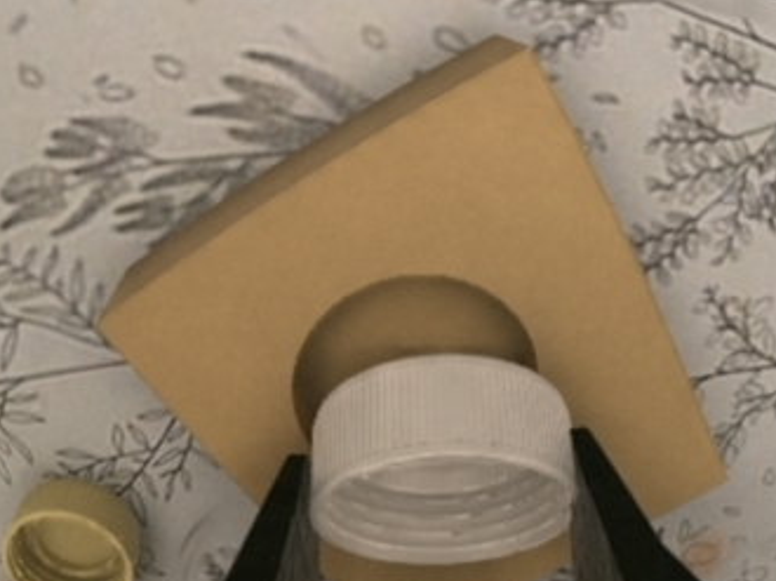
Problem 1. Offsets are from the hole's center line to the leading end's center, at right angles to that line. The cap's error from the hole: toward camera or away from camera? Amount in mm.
Away from camera, 1 mm.

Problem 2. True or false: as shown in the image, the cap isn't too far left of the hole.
True

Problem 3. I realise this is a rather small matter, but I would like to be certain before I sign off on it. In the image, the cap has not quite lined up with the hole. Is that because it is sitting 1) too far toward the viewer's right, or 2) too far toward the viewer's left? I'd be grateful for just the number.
1

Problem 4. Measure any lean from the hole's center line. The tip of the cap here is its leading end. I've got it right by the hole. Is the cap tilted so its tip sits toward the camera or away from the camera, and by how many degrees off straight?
Tip toward the camera, 27°

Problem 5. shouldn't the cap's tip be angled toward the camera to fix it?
no

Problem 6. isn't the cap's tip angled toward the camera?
yes

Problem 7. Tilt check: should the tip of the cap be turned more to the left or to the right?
left

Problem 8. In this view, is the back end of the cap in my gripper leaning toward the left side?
Yes
